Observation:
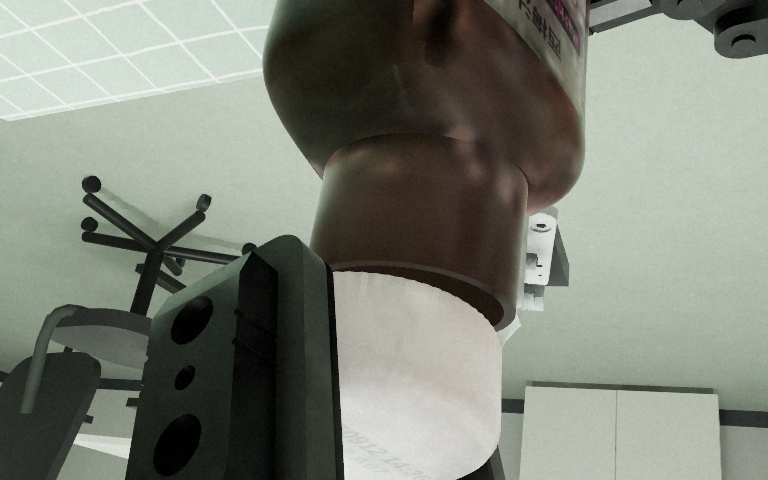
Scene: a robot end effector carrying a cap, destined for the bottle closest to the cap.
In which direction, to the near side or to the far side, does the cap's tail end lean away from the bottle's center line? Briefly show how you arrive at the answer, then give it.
Leading end at (367, 346)
10 mm back along its center line: (360, 405)
If it were straight, that would be at (357, 409)
The difference has a component of 3.0 px to the near side
At about 1.33 px/mm, that's 3.0 / 1.33 = 2.3 mm
Its tail end leans asin(2.3 / 10) = 13° that way, so its leading end points to the far side
So: near side
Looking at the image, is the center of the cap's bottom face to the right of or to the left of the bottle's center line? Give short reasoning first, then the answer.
Leading end at (367, 346), bottle at (406, 305)
Gap along the axis ≈ 7.5 mm
Pushed straight on, it lands at (374, 301)
Its miss has a component of 31.9 px left
Scale that way ≈ 6.22 px/mm
Offset = 31.9 / 6.22 = 5.1 mm
So: left
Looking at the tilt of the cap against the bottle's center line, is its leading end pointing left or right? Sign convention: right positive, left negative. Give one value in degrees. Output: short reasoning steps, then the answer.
Leading end at (367, 346)
10 mm back along its center line: (360, 405)
If it were straight, that would be at (357, 409)
The difference has a component of 3.0 px right
At about 6.66 px/mm, that's 3.0 / 6.66 = 0.5 mm
Its tail end leans asin(0.5 / 10) = 3° that way, so its leading end points left
So: -3
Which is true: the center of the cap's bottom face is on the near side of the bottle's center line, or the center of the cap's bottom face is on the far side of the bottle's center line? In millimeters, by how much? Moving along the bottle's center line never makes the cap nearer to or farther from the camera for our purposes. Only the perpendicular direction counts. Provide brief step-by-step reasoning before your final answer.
Leading end at (367, 346), bottle at (406, 305)
Gap along the axis ≈ 7.5 mm
Pushed straight on, it lands at (374, 301)
Its miss has a component of 1.4 px to the far side
Scale that way ≈ 2.07 px/mm
Offset = 1.4 / 2.07 = 0.7 mm
So: far side, 0.7 mm
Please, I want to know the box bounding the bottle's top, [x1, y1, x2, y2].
[301, 261, 513, 339]
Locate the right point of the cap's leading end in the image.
(499, 361)
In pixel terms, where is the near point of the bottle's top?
(415, 263)
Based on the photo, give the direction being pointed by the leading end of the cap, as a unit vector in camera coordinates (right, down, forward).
[0.09, -0.79, 0.60]
